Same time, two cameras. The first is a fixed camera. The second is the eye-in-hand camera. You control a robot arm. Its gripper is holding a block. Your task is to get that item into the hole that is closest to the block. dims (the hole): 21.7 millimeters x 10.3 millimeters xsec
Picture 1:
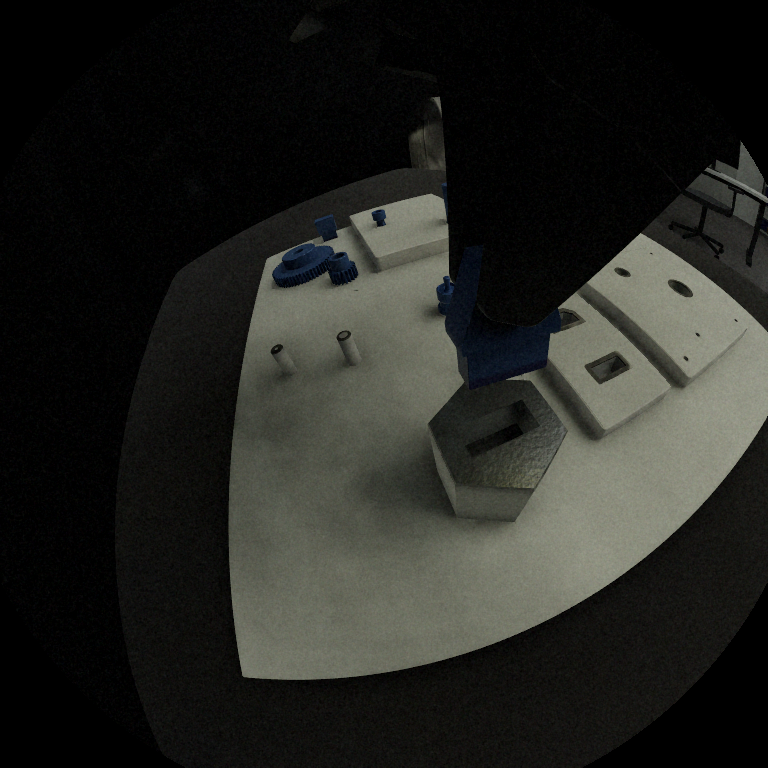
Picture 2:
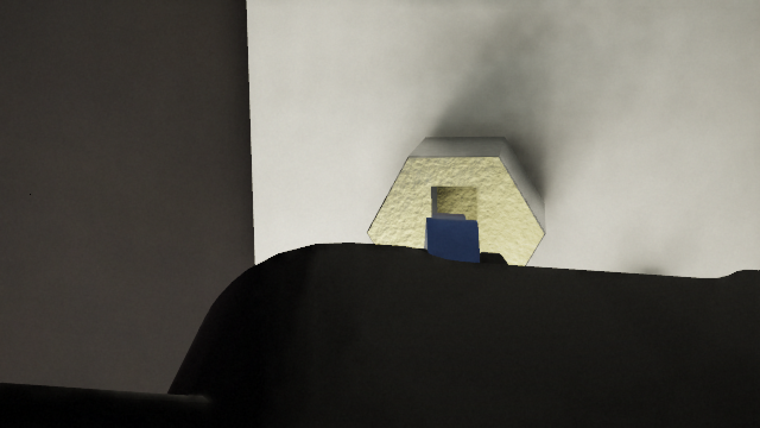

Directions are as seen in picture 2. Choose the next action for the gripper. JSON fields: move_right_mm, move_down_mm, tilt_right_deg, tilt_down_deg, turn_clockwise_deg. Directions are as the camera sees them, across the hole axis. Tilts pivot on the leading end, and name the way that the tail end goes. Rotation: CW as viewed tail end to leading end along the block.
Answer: {"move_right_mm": -0.1, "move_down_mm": 0.6, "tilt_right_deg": -9, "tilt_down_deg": -2, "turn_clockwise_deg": -5}
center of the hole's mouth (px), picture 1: (498, 427)
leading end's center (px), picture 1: (503, 368)
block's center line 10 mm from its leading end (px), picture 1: (503, 328)
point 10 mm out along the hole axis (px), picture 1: (501, 406)
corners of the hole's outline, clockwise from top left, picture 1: (455, 427), (521, 399), (540, 425), (471, 457)
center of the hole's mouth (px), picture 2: (454, 233)
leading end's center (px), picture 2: (444, 257)
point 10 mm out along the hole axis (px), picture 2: (450, 243)
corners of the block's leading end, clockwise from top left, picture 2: (431, 212), (464, 214), (458, 301), (425, 299)
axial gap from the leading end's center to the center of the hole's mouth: 23.8 mm
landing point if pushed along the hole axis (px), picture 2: (455, 230)
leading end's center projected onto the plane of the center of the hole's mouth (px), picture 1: (496, 427)
